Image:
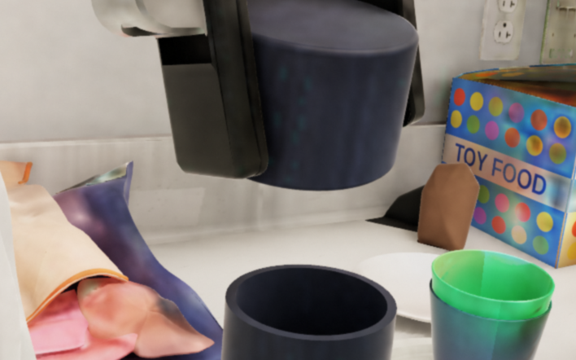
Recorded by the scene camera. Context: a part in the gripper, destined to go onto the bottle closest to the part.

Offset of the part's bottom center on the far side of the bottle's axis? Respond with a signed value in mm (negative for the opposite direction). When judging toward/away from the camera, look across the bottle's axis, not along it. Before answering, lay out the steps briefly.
Bottom at [296, 144], bottle at [311, 298]
Gap along the axis ≈ 31.9 mm
Pushed straight on, it lands at [284, 285]
Its miss has a component of 10.7 px away from the camera
Scale that way ≈ 1.98 px/mm
Offset = 10.7 / 1.98 = 5.4 mm
Answer: +5.4
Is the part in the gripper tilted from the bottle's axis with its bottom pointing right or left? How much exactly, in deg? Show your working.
Bottom at [296, 144]
20 mm back along its center line: [308, 54]
If it were straight, that would be at [304, 49]
The difference has a component of 4.9 px right
At about 4.92 px/mm, that's 4.9 / 4.92 = 1.0 mm
Its tail end leans asin(1.0 / 20) = 3° that way, so its bottom points left
Answer: 3° left
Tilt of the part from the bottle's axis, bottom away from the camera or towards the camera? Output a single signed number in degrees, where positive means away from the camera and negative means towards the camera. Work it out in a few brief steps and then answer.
If it were straight, the part would be seen about 76° from end-on
It's seen about 65° from end-on
Its tail end leans 76 - 65 = 11° towards the camera, so its bottom points away from the camera
Answer: +11
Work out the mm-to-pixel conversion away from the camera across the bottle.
2.0
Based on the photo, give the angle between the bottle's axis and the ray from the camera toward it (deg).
65
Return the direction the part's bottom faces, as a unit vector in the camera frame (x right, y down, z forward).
[-0.15, 0.91, 0.38]
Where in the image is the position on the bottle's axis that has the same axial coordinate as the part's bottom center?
[325, 152]
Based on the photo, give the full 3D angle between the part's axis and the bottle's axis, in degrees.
11
